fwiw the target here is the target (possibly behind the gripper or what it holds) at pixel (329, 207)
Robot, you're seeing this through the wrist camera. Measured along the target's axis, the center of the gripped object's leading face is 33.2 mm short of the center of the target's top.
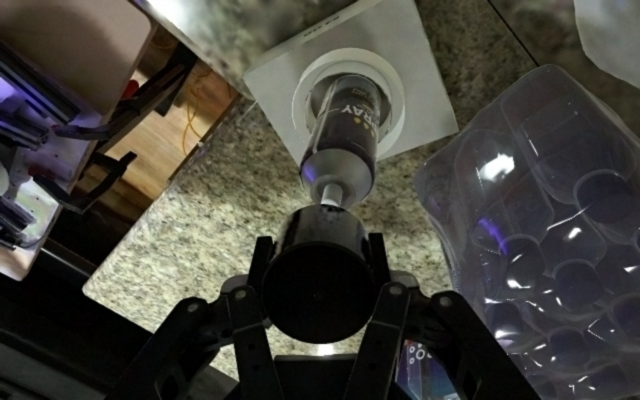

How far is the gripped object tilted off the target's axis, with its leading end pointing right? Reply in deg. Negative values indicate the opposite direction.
-3
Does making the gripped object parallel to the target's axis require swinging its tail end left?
Yes
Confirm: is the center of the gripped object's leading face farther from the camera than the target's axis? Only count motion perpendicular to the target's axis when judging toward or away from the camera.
Yes
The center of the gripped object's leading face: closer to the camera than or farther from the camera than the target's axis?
Farther
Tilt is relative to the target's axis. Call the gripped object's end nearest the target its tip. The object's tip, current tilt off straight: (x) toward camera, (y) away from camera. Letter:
y
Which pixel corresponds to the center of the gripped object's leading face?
[322, 248]
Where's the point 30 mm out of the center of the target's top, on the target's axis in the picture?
[322, 241]
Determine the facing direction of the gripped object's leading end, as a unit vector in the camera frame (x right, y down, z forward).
[0.04, -0.32, 0.95]
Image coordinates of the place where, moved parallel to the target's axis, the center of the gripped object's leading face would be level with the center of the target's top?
[330, 210]
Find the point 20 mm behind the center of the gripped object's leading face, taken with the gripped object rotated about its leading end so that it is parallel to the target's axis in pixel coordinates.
[316, 276]
